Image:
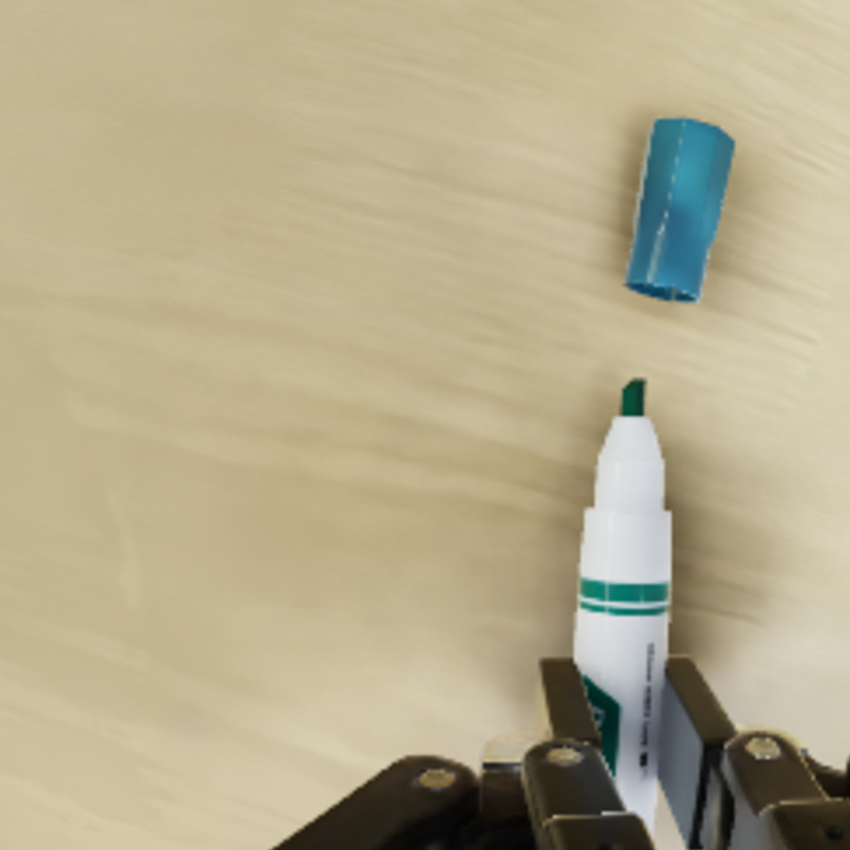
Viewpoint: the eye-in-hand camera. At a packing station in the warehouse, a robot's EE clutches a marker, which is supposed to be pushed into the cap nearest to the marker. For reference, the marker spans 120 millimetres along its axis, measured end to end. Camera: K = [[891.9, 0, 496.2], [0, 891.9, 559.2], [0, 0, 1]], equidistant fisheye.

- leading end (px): [635, 377]
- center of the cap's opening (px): [662, 293]
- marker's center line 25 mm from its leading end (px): [630, 512]
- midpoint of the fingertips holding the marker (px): [610, 702]
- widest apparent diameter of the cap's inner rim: 69 px
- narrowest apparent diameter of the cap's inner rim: 13 px
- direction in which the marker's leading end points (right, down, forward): [0.04, -0.99, -0.12]
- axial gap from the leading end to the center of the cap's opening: 17.0 mm
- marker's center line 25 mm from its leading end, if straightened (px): [608, 509]
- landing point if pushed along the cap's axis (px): [653, 289]

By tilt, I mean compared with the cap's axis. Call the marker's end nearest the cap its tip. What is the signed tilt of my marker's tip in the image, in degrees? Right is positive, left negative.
-10°

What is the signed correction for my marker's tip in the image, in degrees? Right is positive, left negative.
10°

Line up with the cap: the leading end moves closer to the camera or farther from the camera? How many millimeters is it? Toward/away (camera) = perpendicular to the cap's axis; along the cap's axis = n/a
Can't tell exactly from this view: probably between 6.0 mm closer and 9.0 mm farther. A closer look or another angle would help.

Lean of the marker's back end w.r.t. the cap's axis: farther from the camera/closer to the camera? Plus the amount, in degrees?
0°
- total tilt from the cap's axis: 10°
